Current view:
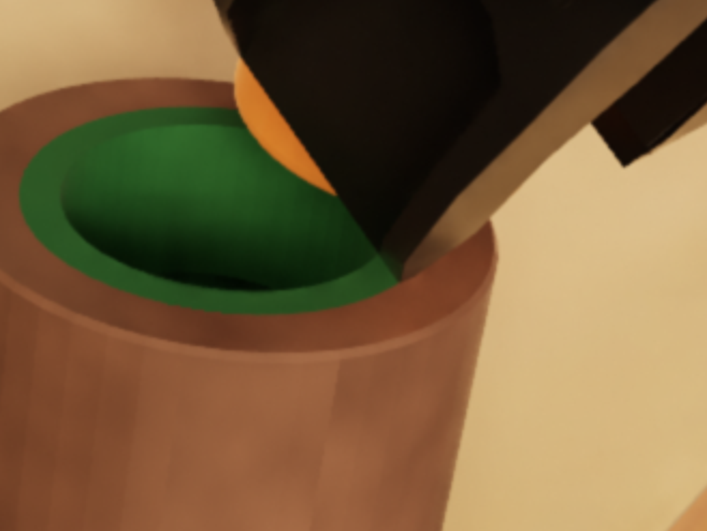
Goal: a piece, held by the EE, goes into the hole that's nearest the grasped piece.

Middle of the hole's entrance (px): (223, 203)
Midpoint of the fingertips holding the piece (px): (439, 89)
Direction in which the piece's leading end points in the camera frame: [-0.29, 0.77, 0.57]
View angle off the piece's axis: 58°
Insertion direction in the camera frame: [-0.14, 0.87, 0.47]
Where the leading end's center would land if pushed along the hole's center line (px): (368, 177)
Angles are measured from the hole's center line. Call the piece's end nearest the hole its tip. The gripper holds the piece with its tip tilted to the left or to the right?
The tip is tilted to the left.
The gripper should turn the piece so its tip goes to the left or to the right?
So the tip goes to the right.
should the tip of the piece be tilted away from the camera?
no
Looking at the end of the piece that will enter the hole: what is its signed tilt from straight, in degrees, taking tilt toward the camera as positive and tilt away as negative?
-7°
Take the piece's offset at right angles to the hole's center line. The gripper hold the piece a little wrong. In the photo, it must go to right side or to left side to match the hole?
Left side
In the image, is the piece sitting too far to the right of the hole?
Yes
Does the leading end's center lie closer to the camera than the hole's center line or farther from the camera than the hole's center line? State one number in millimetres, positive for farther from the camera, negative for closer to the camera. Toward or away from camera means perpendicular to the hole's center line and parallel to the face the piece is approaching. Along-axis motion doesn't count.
9
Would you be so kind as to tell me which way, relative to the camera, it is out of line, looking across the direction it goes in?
Away from the camera
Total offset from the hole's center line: 15 mm
